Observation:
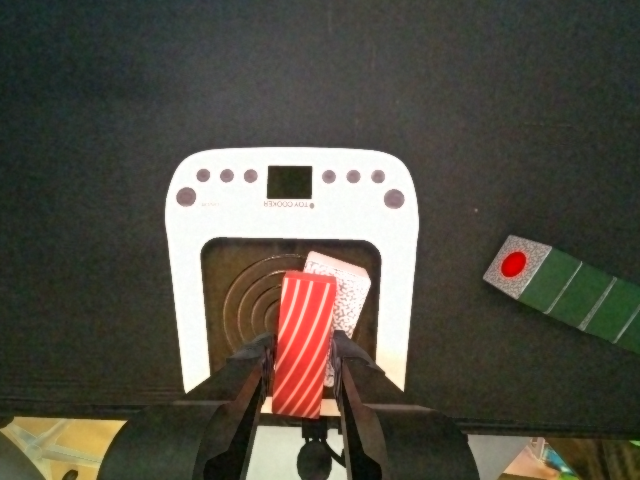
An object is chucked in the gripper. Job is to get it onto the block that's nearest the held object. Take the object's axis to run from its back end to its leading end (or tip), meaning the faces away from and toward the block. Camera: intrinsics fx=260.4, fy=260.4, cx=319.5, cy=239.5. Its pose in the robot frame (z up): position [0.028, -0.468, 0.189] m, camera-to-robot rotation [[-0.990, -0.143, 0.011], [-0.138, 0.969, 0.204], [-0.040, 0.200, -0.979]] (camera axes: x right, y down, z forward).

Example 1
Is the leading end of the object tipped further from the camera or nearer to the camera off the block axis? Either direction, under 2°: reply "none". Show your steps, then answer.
If it were straight, the object would be seen about 33° from end-on
It's seen about 33° from end-on
Its back end leans 33 - 33 = 0°
So: none
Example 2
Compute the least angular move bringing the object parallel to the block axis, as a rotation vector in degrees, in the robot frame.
[0, 0, 0]
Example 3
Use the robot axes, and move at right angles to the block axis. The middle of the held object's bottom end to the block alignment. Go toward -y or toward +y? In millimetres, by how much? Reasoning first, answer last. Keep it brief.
Move to the right ≈ 7.9 mm, along [-1.00, -0.02, 0.00]
Move further from the camera ≈ -2.5 mm, along [-0.02, 1.00, 0.00]
y: 7.9 × -0.02 + -2.5 × 1.0 = -2.7 mm
So: -y, 2.7 mm
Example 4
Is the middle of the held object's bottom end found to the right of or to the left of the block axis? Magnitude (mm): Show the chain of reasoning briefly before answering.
Leading end at (304, 340), block at (320, 327)
Gap along the axis ≈ 10.7 mm
Pushed straight on, it lands at (306, 329)
Its miss has a component of 13.9 px to the left
Scale that way ≈ 1.76 px/mm
Offset = 13.9 / 1.76 = 7.9 mm
So: Left, 7.9 mm
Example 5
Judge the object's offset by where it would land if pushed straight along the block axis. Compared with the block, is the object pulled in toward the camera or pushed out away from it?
Pushed out
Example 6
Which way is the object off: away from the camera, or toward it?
away
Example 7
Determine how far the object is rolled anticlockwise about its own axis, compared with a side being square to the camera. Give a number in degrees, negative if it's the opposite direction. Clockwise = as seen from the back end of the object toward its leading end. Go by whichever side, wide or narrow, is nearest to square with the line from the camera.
3
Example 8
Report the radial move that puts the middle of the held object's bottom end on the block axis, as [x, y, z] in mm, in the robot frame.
[-7.8, -2.7, 0.0]
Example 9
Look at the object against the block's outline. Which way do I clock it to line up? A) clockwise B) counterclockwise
A
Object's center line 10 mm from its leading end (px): (302, 352)
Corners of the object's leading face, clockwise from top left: (286, 270), (336, 276), (320, 403), (275, 397)
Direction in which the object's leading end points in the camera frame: [0.04, -0.20, 0.98]
